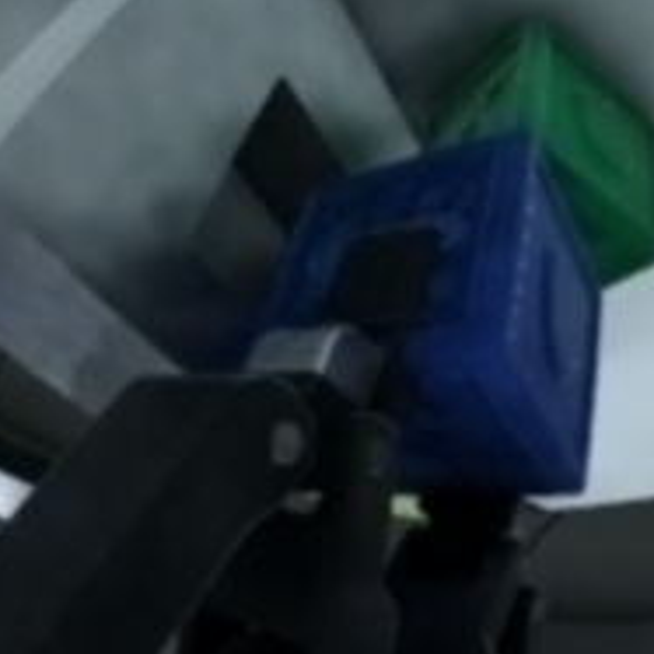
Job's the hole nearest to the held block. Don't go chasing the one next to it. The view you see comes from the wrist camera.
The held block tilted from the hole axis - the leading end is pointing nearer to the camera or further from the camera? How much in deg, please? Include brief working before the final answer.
If it were straight, the held block would be seen about 58° from end-on
It's seen about 54° from end-on
Its rear end leans 58 - 54 = 4° nearer to the camera, so its leading end points further from the camera
Final answer: further, 4°
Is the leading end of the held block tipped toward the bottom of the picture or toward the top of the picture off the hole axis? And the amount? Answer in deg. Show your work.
Leading end at (341, 345)
50 mm back along its center line: (549, 322)
If it were straight, that would be at (555, 337)
The difference has a component of 17.5 px toward the top of the picture
At about 5.08 px/mm, that's 17.5 / 5.08 = 3.4 mm
Its rear end leans asin(3.4 / 50) = 4° that way, so its leading end points toward the bottom of the picture
Final answer: down, 4°
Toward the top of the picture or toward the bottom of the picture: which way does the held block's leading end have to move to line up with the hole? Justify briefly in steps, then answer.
Leading end at (341, 345), hole at (302, 231)
Gap along the axis ≈ 7.0 mm
Pushed straight in, it lands at (316, 346)
Its miss has a component of 116.2 px toward the bottom of the picture
Scale that way ≈ 4.24 px/mm
Offset = 116.2 / 4.24 = 27.4 mm
Final answer: up
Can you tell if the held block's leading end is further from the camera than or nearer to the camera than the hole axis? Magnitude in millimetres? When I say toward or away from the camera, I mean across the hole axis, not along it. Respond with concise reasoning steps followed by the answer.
Leading end at (341, 345), hole at (302, 231)
Gap along the axis ≈ 7.0 mm
Pushed straight in, it lands at (316, 346)
Its miss has a component of 3.3 px further from the camera
Scale that way ≈ 2.4 px/mm
Offset = 3.3 / 2.4 = 1.4 mm
Final answer: further, 1.4 mm
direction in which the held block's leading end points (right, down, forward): [-0.81, 0.09, 0.58]
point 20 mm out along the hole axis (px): (377, 220)
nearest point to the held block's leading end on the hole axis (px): (327, 227)
